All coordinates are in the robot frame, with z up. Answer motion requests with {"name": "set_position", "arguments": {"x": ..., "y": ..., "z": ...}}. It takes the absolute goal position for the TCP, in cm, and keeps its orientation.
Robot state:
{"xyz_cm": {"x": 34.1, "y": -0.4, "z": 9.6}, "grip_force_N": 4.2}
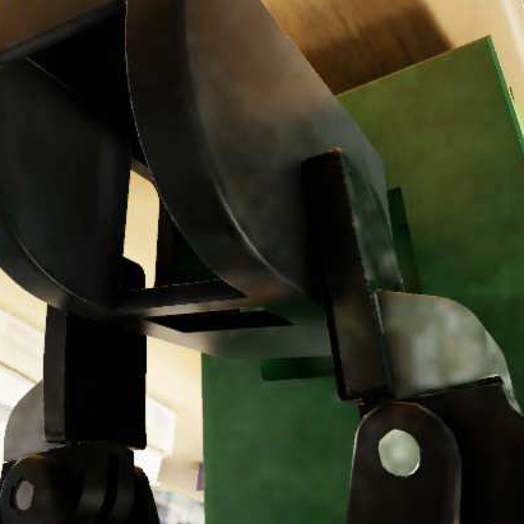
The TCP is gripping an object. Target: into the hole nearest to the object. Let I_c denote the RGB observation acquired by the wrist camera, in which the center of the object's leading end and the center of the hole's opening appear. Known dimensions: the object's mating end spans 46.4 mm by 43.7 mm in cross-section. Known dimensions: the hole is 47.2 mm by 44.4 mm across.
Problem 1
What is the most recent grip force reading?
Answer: 4.2 N
